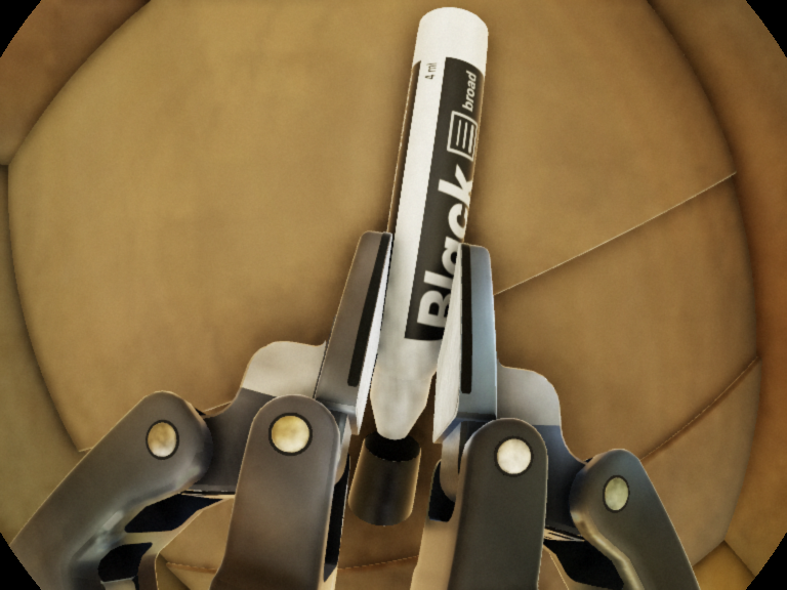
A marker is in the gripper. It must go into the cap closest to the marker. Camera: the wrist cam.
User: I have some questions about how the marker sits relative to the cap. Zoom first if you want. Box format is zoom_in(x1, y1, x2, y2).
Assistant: zoom_in(270, 260, 530, 520)
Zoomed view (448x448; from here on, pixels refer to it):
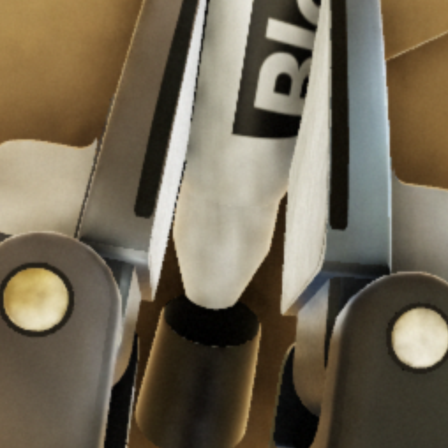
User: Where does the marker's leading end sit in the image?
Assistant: (211, 294)
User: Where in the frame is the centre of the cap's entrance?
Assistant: (211, 319)
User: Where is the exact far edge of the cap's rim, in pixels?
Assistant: (216, 295)
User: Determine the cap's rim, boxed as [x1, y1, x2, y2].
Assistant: [163, 293, 259, 348]
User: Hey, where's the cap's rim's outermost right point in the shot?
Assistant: (259, 327)
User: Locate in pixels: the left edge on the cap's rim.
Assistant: (164, 309)
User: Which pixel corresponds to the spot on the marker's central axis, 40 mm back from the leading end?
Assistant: (255, 36)
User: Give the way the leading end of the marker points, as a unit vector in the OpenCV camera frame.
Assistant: [-0.15, 0.98, 0.15]
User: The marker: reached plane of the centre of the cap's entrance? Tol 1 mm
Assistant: No
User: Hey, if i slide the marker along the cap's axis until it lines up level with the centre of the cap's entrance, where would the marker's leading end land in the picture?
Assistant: (208, 309)
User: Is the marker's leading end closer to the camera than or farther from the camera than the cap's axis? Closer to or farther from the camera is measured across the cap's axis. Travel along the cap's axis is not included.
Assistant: Farther
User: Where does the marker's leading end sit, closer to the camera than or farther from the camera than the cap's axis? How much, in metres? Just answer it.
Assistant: Farther, 0.0026 m
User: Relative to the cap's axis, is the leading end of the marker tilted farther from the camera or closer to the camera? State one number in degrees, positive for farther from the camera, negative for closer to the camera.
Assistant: 1
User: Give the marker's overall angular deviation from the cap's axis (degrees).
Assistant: 1 degree
